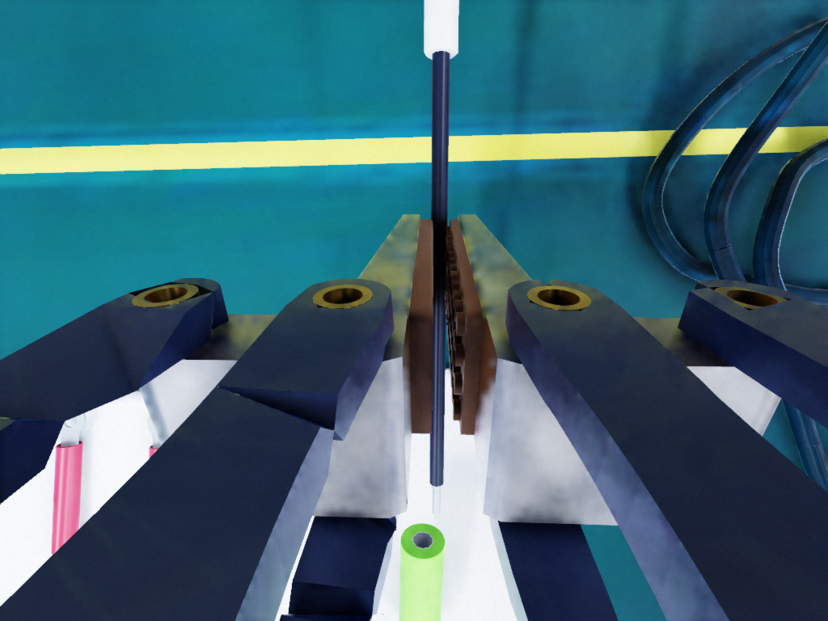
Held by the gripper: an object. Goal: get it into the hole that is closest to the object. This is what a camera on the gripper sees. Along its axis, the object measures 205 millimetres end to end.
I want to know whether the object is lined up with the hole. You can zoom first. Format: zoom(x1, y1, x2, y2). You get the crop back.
zoom(320, 430, 500, 610)
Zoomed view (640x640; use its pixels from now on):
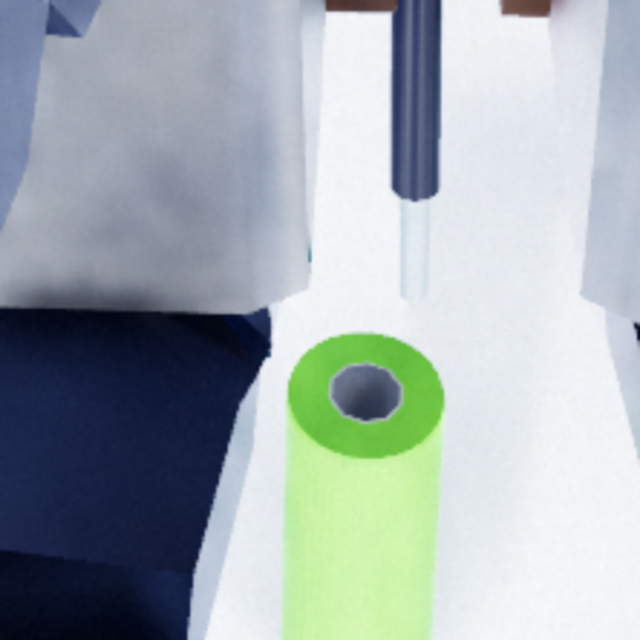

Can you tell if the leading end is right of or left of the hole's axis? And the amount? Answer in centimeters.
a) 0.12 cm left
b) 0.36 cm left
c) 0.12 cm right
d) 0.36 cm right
d

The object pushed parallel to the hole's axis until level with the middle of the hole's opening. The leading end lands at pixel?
[407, 413]

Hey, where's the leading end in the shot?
[413, 292]

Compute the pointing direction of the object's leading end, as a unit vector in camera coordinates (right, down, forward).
[0.00, 0.98, 0.22]

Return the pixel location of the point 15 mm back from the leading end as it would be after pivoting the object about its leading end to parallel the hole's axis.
[421, 131]

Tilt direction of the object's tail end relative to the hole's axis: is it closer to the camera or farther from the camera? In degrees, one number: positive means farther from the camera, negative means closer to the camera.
1

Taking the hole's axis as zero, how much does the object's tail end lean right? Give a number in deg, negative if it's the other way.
-2

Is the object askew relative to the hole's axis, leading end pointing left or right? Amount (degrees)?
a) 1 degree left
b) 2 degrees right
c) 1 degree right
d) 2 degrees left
b

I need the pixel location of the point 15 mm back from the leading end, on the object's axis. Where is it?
[415, 129]

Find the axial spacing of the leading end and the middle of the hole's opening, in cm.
1.19

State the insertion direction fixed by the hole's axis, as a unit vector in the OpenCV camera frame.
[-0.03, 0.97, 0.24]

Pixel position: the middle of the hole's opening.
[365, 392]

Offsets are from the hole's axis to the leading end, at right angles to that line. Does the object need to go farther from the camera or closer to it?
Farther from the camera, by 1.9 mm.

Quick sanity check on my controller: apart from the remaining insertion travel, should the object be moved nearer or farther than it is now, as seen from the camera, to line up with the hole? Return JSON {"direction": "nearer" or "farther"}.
{"direction": "farther"}

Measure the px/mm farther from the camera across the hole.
9.5

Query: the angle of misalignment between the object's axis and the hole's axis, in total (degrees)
2
